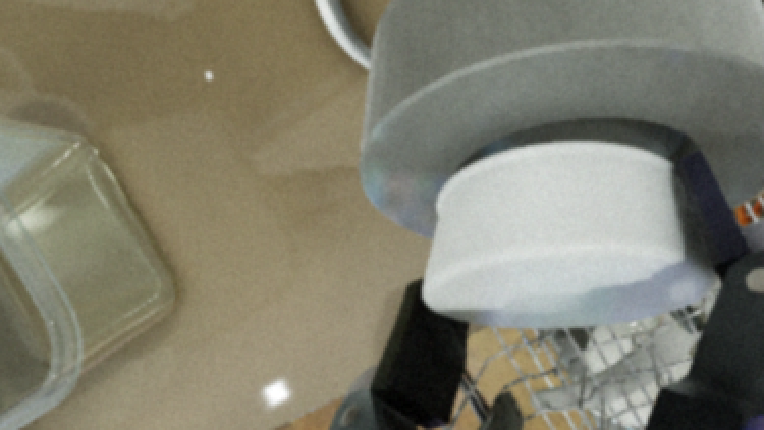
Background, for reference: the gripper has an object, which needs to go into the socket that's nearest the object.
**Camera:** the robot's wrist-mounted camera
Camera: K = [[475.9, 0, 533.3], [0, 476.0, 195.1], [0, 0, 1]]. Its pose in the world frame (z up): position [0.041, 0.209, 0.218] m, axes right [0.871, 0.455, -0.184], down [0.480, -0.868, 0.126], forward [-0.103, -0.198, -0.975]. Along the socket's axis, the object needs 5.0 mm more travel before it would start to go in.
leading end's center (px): [561, 201]
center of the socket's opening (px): [576, 190]
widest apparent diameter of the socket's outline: 258 px
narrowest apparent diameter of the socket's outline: 114 px
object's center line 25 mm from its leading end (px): [567, 288]
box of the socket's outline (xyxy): [450, 117, 706, 234]
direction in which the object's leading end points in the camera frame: [-0.04, -0.89, 0.45]
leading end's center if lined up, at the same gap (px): [578, 205]
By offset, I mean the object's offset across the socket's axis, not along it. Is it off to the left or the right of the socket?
left
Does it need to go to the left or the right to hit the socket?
right
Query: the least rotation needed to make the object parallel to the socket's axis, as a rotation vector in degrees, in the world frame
[1, 1, 1]
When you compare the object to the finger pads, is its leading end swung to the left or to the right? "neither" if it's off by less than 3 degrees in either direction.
right
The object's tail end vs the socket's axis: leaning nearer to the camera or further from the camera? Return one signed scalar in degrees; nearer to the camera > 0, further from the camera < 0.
1
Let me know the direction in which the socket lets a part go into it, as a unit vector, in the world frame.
[-0.53, 0.67, -0.52]
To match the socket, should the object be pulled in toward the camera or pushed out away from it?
Pushed out
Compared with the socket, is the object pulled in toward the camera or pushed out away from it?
Pulled in
